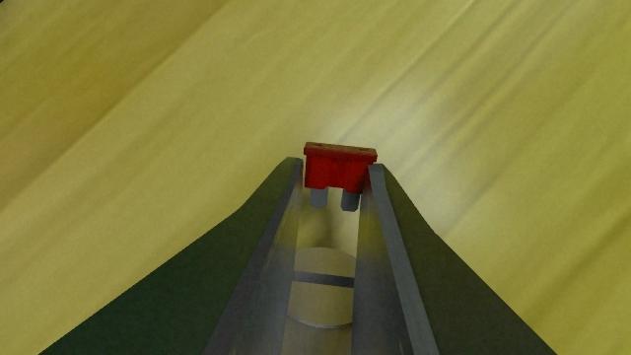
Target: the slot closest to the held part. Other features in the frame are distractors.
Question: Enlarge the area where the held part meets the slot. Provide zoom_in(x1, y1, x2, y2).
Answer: zoom_in(210, 100, 460, 350)
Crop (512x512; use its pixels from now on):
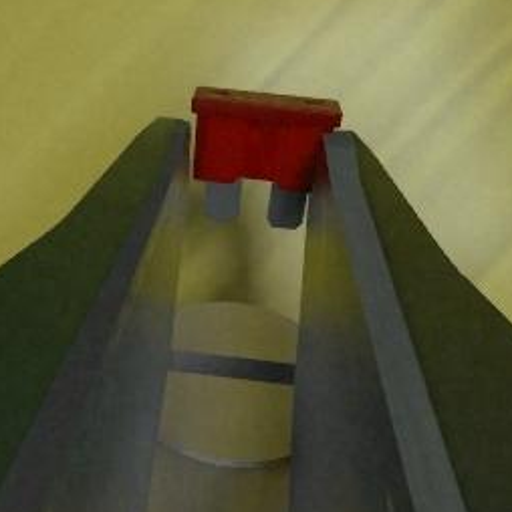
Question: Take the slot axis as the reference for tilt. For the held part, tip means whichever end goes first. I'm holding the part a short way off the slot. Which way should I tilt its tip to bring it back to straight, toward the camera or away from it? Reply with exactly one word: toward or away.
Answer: toward
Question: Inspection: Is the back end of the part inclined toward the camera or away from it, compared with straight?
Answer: The back end is inclined 5° toward the camera.
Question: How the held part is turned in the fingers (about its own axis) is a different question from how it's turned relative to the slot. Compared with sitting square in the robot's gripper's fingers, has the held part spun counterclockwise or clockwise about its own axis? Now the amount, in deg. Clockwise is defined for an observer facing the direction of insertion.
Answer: 0°
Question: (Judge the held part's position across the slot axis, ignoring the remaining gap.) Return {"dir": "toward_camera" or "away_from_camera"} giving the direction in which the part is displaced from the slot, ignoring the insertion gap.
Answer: {"dir": "away_from_camera"}
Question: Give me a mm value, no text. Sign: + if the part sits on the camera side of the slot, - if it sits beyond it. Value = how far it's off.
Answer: -6.1
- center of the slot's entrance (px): (233, 367)
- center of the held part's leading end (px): (251, 223)
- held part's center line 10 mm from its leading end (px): (259, 163)
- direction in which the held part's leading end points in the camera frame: [-0.08, 0.89, 0.44]
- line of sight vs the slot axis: 49°
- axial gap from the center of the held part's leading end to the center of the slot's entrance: 21.0 mm
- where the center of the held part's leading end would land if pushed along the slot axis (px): (237, 340)
